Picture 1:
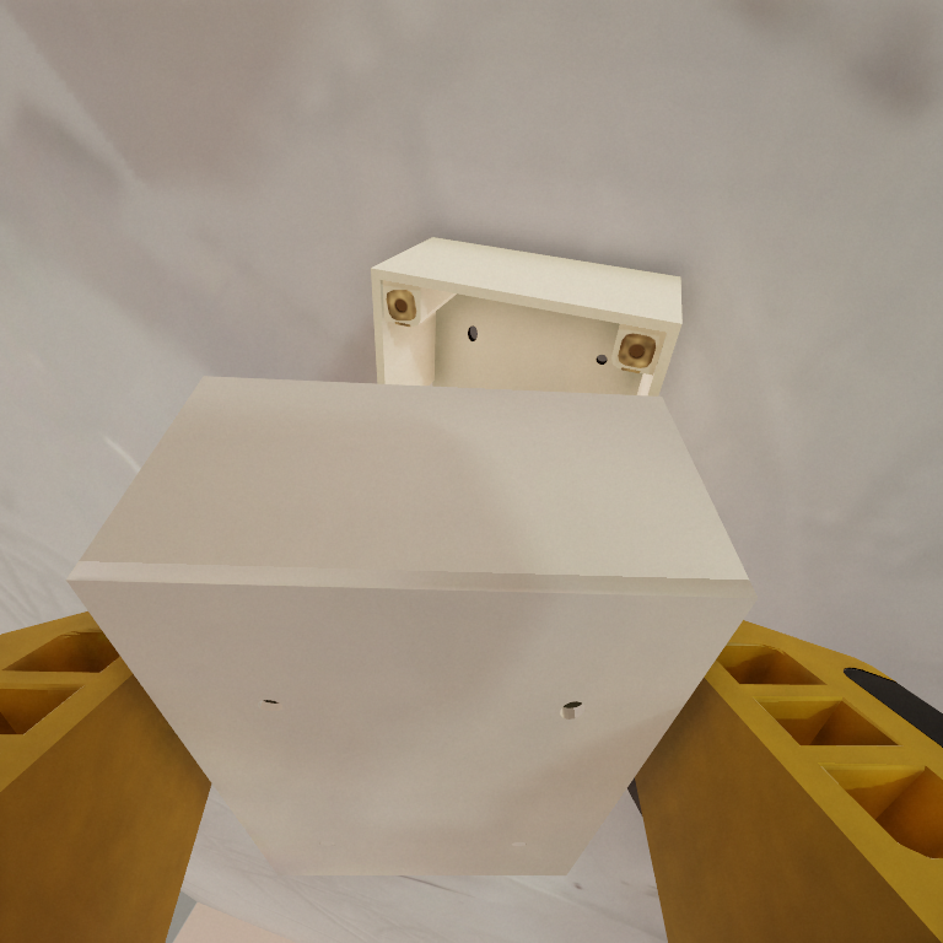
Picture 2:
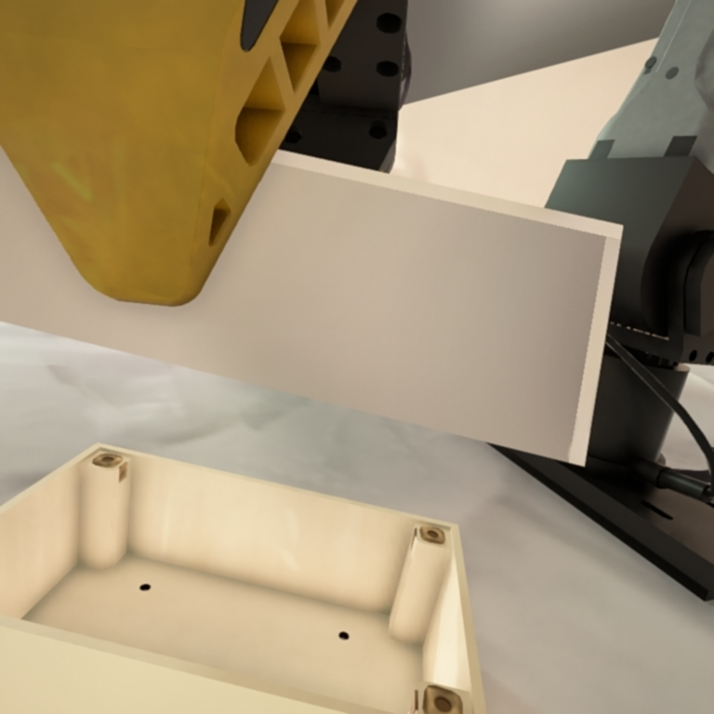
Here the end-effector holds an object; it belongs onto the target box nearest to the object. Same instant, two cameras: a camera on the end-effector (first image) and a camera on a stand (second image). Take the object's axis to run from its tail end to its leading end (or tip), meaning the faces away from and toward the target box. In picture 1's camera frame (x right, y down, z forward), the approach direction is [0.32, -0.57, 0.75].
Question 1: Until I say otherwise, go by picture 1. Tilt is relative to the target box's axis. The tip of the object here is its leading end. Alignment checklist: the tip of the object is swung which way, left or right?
left

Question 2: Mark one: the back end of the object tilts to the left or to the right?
right

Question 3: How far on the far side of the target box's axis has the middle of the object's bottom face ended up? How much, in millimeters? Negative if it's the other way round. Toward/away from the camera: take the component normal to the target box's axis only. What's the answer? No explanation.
0.4

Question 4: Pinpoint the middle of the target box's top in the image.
(492, 492)

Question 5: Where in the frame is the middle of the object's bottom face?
(433, 607)

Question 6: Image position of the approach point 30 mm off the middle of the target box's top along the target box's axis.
(455, 570)

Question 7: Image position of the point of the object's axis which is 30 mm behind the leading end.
(425, 754)

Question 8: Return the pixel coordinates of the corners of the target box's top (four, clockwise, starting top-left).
(369, 267), (684, 323), (577, 645), (388, 584)

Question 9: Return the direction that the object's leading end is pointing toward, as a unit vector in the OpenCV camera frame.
[-0.01, -0.65, 0.76]

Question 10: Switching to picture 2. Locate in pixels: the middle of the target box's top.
(235, 550)

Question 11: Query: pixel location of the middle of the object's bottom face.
(259, 384)

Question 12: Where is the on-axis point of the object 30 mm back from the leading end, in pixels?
(295, 249)

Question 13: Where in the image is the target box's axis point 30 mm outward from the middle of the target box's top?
(253, 432)

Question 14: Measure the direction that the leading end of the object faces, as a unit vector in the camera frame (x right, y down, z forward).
[-0.24, 0.97, -0.09]

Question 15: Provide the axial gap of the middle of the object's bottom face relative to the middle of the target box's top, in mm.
41.4 mm

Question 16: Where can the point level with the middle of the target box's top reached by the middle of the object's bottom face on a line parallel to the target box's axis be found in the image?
(235, 552)

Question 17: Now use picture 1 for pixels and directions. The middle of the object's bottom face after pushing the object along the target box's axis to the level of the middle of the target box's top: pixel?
(489, 491)

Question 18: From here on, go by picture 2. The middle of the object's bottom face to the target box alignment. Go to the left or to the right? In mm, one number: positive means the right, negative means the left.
0.1
